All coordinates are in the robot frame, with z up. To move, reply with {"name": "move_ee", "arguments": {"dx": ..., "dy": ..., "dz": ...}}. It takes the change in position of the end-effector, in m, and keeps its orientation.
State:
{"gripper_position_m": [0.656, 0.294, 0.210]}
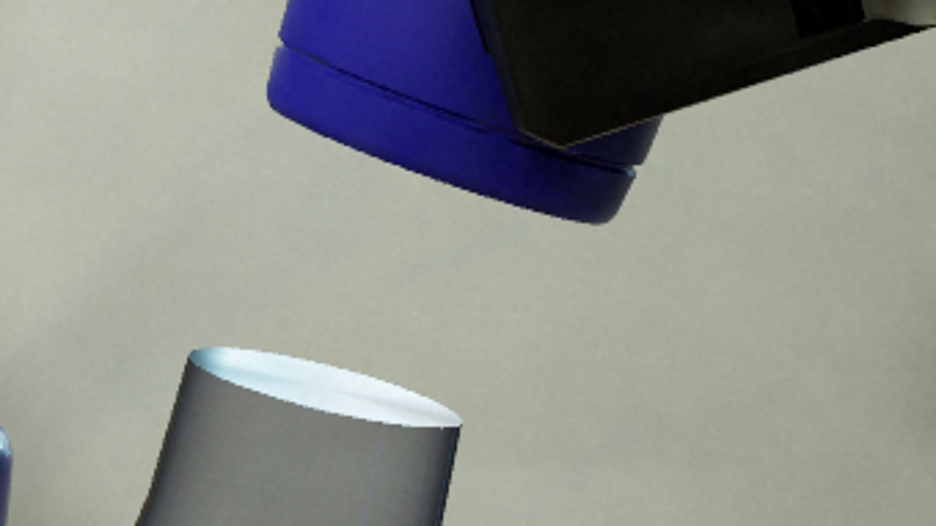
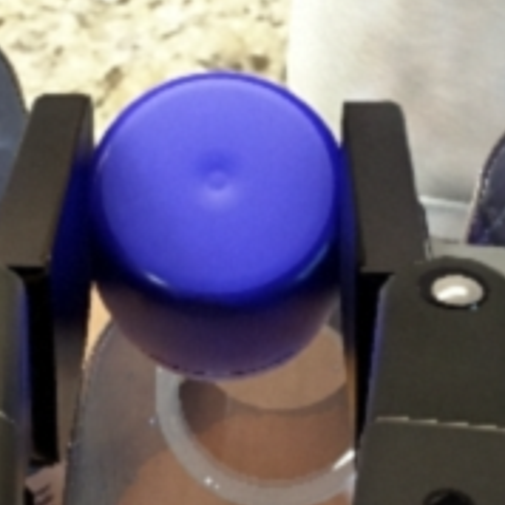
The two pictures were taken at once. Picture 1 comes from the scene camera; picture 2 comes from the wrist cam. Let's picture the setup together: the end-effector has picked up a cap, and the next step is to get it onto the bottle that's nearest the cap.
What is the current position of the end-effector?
[0.656, 0.294, 0.210]
